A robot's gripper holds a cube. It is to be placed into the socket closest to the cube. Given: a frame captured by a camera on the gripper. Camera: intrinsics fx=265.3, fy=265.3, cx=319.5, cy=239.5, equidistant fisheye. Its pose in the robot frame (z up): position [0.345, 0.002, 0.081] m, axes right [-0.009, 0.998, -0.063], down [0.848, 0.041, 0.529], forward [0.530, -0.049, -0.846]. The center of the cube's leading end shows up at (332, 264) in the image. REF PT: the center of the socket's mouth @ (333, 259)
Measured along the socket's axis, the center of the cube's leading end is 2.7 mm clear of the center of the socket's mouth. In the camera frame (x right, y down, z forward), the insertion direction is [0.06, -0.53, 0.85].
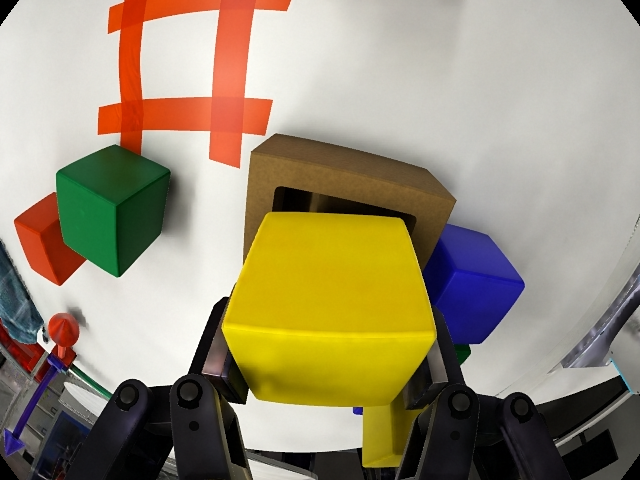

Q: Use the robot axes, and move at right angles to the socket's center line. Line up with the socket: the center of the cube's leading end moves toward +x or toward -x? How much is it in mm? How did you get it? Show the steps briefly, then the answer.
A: Move to the right ≈ 0.4 mm, along [0.00, 1.00, 0.00]
Move further from the camera ≈ -0.6 mm, along [1.00, 0.00, 0.00]
x: 0.4 × 0.0 + -0.6 × 1.0 = -0.6 mm
Answer: -x, 0.6 mm
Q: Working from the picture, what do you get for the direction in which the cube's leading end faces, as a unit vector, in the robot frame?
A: [-0.08, -0.02, -1.00]
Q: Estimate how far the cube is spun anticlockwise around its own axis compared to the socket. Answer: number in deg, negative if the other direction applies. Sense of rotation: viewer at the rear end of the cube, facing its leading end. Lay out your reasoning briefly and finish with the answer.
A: Across its leading end, its midline runs from (271, 261) to (392, 267)
Matched to the socket, that would run from (270, 253) to (389, 274)
So it's rolled about 10° anticlockwise
Answer: +10
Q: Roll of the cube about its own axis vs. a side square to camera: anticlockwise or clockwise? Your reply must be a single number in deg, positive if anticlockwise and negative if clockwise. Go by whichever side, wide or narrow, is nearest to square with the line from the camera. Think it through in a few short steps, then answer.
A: Across its leading end, its midline runs from (271, 261) to (392, 267)
Square to the camera, that would run from (271, 263) to (392, 264)
So it's rolled about 3° clockwise
Answer: -3
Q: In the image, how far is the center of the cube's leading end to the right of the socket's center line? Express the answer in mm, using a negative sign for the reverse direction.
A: -0.4
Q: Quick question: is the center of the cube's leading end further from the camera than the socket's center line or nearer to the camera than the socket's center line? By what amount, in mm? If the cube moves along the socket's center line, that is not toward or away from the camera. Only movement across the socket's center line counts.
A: Further, 0.6 mm
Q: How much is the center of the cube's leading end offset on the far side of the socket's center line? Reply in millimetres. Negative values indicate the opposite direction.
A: +0.6
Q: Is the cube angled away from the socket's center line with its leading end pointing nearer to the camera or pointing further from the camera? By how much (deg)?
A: Nearer, 5°
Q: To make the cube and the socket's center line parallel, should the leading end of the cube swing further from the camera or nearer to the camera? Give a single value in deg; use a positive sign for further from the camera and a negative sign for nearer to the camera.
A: +5
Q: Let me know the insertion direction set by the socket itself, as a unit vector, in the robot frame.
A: [0.00, 0.00, -1.00]
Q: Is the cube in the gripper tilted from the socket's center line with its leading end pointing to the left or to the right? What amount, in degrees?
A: Left, 1°
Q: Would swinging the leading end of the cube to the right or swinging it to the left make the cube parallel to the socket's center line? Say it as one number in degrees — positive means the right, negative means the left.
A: +1
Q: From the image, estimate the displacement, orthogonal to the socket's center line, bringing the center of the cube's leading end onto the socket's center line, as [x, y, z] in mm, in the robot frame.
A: [-0.6, 0.4, 0.0]
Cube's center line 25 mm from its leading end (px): (331, 314)
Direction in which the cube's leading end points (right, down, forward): [0.04, -0.60, 0.80]
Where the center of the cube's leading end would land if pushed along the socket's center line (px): (332, 260)
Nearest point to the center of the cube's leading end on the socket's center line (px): (333, 263)
